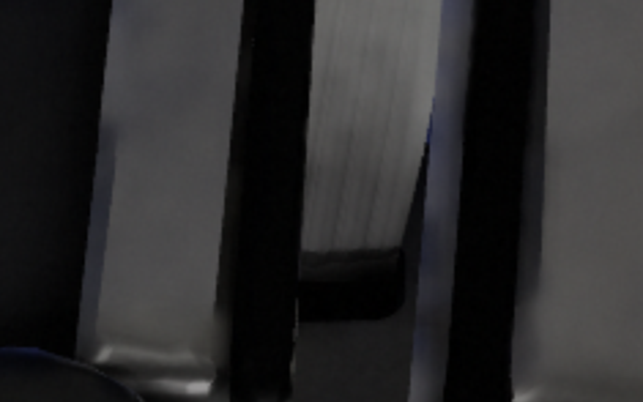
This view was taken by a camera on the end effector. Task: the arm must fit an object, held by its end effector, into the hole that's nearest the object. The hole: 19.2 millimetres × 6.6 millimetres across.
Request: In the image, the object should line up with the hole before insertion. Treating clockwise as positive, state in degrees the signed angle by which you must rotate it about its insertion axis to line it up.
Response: +7.2°
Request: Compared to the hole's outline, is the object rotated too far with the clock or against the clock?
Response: against
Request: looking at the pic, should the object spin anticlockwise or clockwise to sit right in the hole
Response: clockwise
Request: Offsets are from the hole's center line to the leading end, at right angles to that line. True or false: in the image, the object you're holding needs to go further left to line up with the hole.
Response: True
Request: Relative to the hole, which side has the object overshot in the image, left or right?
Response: Right
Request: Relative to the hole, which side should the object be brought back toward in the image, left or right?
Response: Left
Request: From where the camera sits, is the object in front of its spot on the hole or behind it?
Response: behind
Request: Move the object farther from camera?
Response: No
